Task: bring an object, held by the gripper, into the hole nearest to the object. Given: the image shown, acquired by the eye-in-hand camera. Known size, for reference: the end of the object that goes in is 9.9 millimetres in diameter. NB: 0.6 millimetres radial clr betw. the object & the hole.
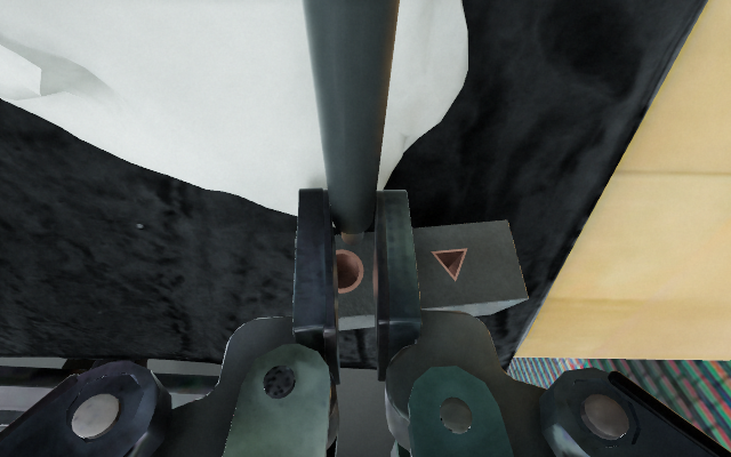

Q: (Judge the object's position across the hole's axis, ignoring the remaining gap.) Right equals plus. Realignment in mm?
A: -4.0 mm

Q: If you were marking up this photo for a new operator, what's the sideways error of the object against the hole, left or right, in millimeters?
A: Right, 4.0 mm

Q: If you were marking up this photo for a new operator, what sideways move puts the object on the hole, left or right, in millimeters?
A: Left, 4.0 mm

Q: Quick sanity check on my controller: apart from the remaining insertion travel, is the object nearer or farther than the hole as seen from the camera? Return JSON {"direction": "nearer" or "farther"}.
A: {"direction": "farther"}

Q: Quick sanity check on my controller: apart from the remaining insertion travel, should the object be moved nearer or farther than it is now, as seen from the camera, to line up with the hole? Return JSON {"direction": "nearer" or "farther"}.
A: {"direction": "nearer"}
